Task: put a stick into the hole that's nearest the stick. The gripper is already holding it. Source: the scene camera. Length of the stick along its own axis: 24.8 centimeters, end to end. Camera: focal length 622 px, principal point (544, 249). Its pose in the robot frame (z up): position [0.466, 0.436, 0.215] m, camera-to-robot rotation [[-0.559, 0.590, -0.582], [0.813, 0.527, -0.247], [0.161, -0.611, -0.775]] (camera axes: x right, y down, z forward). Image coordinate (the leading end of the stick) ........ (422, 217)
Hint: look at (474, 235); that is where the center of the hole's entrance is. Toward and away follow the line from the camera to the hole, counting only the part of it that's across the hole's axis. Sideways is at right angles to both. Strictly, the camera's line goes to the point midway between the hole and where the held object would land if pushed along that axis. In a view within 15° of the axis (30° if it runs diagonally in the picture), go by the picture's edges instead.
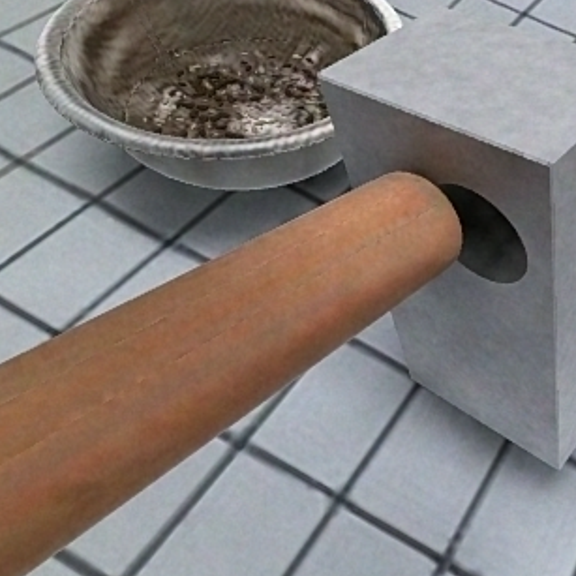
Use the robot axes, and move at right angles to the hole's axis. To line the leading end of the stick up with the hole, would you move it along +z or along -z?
+z
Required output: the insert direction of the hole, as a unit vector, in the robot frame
[-1.00, 0.00, 0.00]
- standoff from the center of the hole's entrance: 3.1 mm
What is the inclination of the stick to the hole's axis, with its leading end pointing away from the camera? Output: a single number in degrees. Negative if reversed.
11
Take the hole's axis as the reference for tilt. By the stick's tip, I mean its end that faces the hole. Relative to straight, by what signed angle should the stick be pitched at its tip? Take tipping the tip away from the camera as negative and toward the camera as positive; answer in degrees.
+11°
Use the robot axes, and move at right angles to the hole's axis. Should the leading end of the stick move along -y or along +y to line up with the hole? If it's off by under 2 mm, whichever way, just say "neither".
+y
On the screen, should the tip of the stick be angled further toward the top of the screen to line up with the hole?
Yes
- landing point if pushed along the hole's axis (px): (431, 210)
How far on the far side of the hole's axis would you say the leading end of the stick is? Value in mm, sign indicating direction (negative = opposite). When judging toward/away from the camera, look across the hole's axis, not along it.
7.1
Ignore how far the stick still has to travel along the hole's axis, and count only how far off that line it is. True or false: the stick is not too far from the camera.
False
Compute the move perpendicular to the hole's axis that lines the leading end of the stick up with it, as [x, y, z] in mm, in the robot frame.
[0.0, 13.2, 1.4]
